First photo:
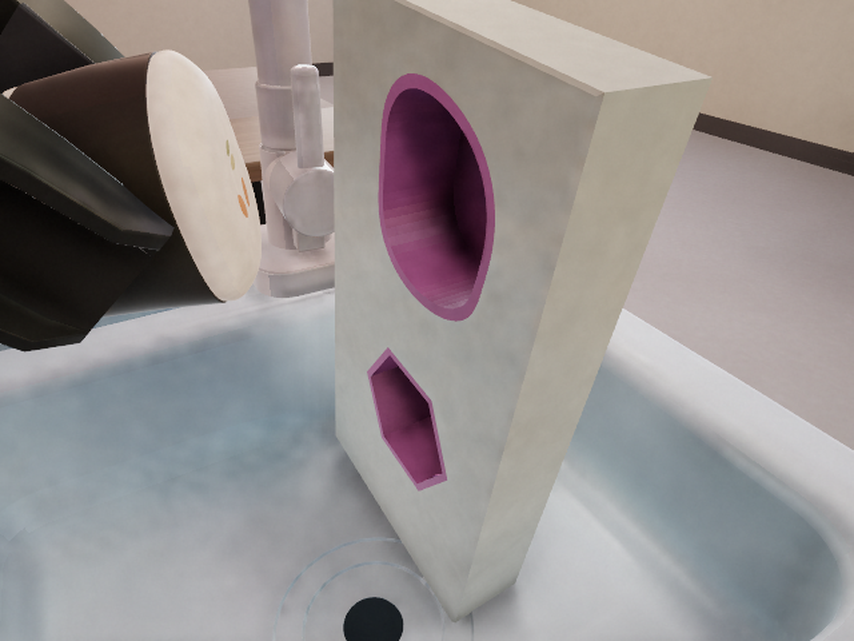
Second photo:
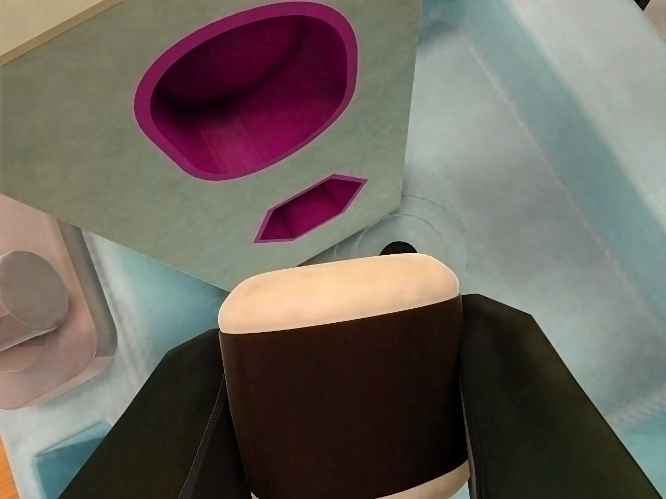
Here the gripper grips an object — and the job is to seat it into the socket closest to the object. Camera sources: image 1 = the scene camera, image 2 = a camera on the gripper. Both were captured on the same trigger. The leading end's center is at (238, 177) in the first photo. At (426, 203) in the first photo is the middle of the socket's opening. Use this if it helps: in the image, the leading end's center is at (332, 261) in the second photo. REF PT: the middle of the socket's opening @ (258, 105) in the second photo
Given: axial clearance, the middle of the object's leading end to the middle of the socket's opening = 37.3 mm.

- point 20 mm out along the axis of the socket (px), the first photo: (338, 223)
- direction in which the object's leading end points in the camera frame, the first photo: [0.98, -0.20, 0.07]
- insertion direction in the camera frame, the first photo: [0.84, -0.28, 0.46]
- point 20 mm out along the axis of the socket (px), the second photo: (305, 188)
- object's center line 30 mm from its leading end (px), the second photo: (360, 459)
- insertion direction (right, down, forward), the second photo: [-0.48, -0.84, 0.25]
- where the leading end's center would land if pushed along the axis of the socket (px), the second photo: (229, 77)
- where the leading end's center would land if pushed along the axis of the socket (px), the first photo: (425, 146)
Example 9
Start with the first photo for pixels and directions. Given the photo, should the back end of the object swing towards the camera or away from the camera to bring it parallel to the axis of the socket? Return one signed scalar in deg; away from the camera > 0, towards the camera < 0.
-24
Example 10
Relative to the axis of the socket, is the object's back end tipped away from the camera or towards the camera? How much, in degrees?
away, 24 degrees
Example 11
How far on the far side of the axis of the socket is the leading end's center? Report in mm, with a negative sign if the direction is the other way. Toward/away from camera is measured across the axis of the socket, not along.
-3.6
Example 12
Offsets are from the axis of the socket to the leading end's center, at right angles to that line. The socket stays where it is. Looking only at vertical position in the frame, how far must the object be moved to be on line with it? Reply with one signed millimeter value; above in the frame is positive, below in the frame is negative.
-11.2 mm
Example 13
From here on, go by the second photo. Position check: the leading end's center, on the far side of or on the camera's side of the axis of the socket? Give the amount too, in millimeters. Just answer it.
camera's side, 11.5 mm
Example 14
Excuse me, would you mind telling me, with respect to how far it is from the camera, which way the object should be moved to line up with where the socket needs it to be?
Farther from the camera
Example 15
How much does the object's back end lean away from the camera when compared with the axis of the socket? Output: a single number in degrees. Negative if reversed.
+12
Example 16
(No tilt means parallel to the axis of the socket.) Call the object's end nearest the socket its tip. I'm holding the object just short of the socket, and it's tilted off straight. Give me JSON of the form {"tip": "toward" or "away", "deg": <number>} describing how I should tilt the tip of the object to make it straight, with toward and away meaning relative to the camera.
{"tip": "away", "deg": 12}
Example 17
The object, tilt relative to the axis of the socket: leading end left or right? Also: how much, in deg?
right, 21 degrees
